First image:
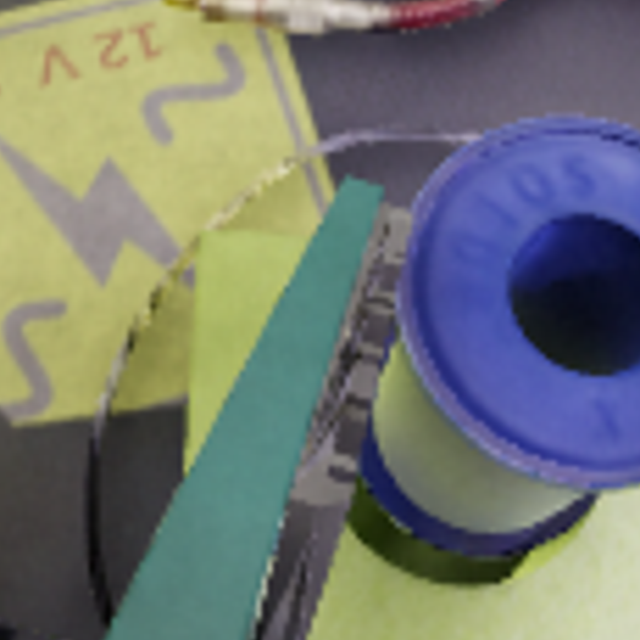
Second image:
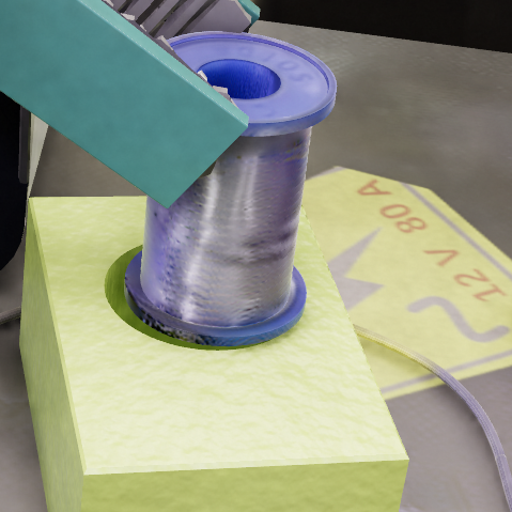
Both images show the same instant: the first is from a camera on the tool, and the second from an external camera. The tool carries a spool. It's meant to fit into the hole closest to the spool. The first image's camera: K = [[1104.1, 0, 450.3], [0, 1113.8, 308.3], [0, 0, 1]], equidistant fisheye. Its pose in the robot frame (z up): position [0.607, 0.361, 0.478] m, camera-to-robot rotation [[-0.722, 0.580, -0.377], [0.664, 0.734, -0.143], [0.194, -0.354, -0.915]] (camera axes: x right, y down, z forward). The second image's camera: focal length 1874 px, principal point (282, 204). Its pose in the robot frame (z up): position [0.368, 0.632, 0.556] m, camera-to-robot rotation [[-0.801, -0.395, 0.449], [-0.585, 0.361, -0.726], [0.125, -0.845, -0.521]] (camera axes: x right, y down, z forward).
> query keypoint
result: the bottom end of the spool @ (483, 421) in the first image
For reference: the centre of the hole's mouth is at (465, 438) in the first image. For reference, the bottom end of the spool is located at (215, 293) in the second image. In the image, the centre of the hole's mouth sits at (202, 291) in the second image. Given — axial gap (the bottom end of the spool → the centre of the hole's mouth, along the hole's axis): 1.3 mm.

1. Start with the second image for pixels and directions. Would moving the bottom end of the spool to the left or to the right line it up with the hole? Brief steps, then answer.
Bottom at (215, 293), hole at (202, 291)
Gap along the axis ≈ 1.3 mm
Pushed straight in, it lands at (215, 297)
Its miss has a component of 12.9 px to the right
Scale that way ≈ 4.62 px/mm
Offset = 12.9 / 4.62 = 2.8 mm
Answer: left

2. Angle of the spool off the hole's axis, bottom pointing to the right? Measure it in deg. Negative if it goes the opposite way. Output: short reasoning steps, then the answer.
Bottom at (215, 293)
50 mm back along its center line: (234, 88)
If it were straight, that would be at (241, 90)
The difference has a component of 7.3 px to the left
At about 4.95 px/mm, that's 7.3 / 4.95 = 1.5 mm
Its tail end leans asin(1.5 / 50) = 2° that way, so its bottom points to the right
Answer: 2

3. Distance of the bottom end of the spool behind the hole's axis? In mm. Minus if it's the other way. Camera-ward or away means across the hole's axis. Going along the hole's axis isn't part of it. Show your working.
The second image: bottom at (215, 293), hole at (202, 291)
The first image: bottom at (483, 421), hole at (465, 438)
Let g be the gap along the axis, d the offset away from the second image's camera, and s the offset to the right in the second image
s ≈ 2.8 mm
In the second image it looks 0.0 mm out along the axis: 0.83 g + 0.56 d = 0.0
In the first image it looks 0.4 mm across the axis (right is positive): -0.9 d - 0.43 s = 0.4
Solving: g = 1.2 mm, d = -1.8 mm
Answer: -1.8

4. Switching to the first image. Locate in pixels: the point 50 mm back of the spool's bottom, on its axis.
(584, 305)

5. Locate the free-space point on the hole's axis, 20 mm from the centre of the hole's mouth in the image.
(498, 400)

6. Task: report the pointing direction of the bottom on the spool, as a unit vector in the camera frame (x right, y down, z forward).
[-0.18, 0.33, 0.93]

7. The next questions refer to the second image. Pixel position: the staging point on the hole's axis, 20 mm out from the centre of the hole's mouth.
(212, 214)

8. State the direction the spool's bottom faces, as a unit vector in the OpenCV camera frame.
[-0.10, 0.85, 0.51]

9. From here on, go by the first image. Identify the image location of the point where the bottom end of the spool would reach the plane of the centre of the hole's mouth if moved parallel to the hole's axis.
(481, 424)

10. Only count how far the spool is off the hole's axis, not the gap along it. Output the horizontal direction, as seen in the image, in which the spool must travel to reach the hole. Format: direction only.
left

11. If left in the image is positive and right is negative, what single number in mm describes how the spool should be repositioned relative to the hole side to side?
+2.4 mm
